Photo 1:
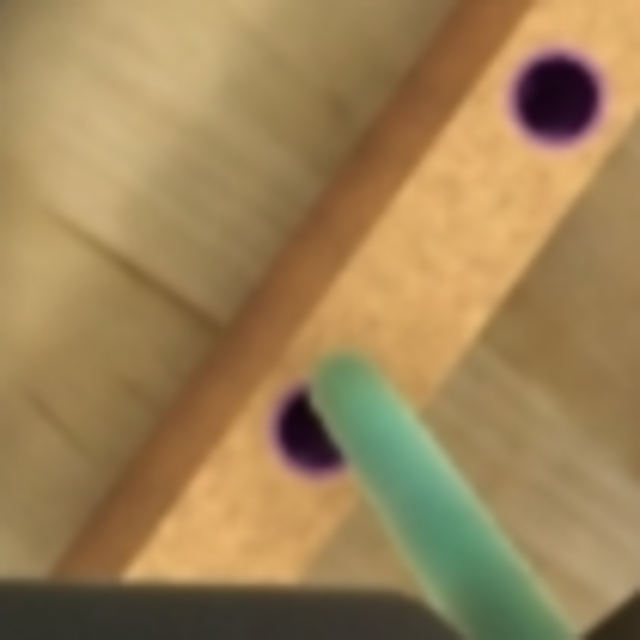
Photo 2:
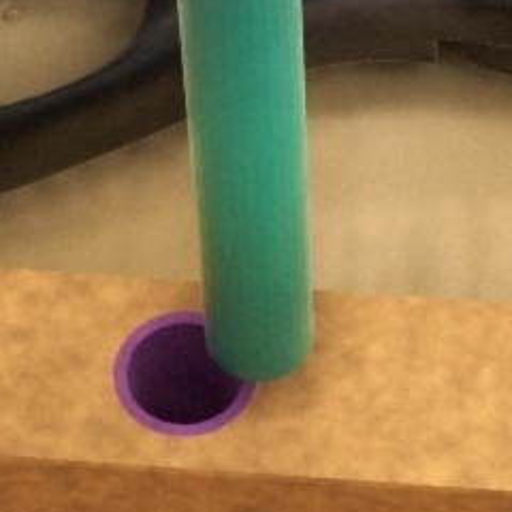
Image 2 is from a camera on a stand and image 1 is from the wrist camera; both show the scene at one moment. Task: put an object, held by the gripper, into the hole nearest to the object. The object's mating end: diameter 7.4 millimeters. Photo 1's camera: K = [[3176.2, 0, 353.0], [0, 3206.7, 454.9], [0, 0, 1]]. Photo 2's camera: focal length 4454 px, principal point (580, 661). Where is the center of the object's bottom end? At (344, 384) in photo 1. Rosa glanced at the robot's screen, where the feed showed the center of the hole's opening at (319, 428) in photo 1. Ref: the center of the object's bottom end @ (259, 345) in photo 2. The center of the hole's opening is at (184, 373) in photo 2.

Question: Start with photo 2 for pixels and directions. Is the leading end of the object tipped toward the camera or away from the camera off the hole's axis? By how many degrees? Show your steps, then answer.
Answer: Leading end at (259, 345)
30 mm back along its center line: (247, 116)
If it were straight, that would be at (247, 113)
The difference has a component of 3.4 px toward the camera
At about 13.64 px/mm, that's 3.4 / 13.64 = 0.2 mm
Its rear end leans asin(0.2 / 30) = 0° that way
So: 0°
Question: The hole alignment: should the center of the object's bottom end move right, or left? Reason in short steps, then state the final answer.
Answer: Leading end at (259, 345), hole at (184, 373)
Gap along the axis ≈ 2.7 mm
Pushed straight in, it lands at (260, 364)
Its miss has a component of 76.4 px right
Scale that way ≈ 14.47 px/mm
Offset = 76.4 / 14.47 = 5.3 mm
So: left
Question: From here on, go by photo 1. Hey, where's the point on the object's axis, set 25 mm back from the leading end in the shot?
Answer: (377, 433)
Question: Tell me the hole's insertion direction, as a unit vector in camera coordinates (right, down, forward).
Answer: [-0.12, -0.19, 0.97]
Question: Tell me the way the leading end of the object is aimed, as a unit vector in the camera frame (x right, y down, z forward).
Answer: [-0.13, -0.20, 0.97]
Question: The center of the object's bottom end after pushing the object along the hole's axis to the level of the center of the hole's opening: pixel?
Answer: (340, 379)
